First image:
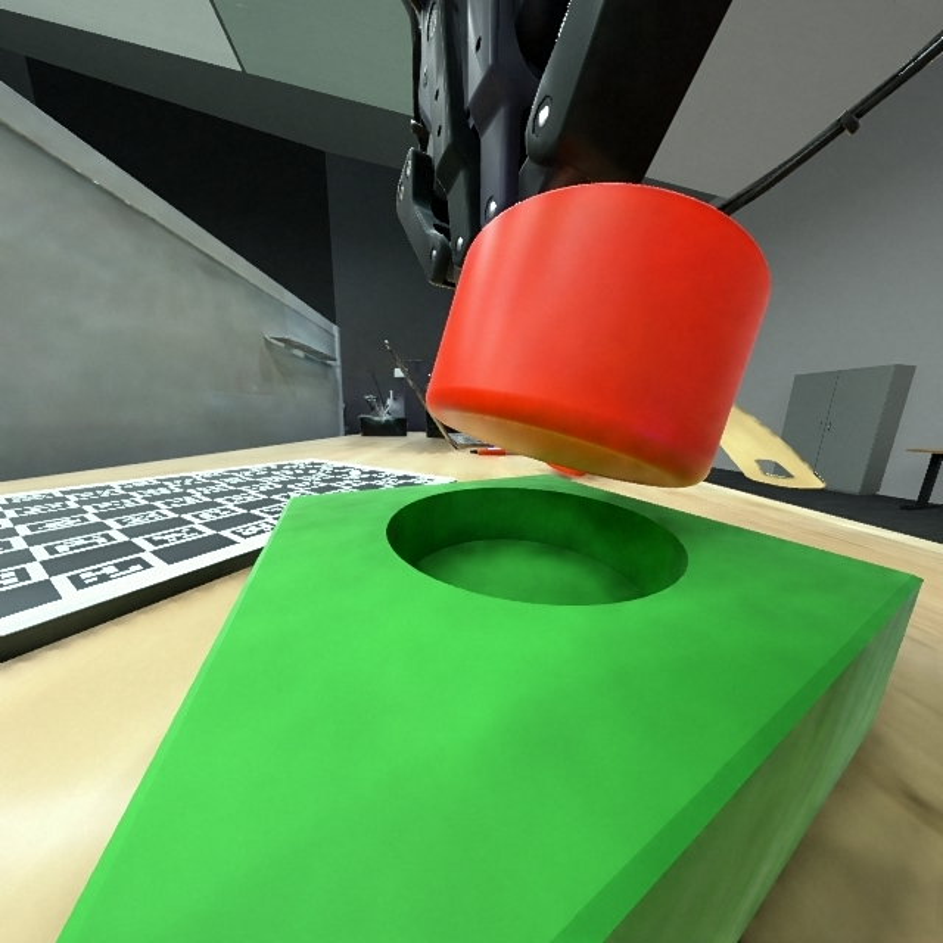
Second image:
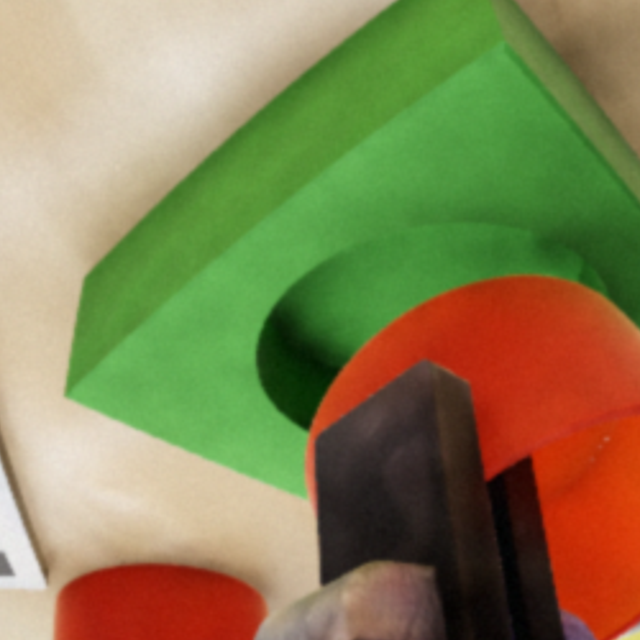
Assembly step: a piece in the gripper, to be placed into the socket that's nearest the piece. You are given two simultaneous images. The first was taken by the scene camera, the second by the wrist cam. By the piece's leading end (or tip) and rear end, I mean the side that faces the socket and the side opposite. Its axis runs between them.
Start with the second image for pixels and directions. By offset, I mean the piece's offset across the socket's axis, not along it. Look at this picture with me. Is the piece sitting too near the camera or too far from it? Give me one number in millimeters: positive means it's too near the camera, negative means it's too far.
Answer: +1.5 mm
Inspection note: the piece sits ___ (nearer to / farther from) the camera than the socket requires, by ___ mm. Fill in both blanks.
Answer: Nearer to, 1.5 mm
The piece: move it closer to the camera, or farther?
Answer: Farther
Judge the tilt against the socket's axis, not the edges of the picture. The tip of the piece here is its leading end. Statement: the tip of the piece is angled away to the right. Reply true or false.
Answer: false
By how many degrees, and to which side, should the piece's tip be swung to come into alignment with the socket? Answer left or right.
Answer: 16 degrees, right
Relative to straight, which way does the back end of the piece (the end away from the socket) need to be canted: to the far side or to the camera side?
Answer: Far side
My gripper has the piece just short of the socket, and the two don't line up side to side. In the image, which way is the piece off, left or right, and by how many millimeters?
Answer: Right, 4.2 mm
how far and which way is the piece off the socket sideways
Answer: 4.2 mm right
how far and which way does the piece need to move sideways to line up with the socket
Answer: 4.2 mm left
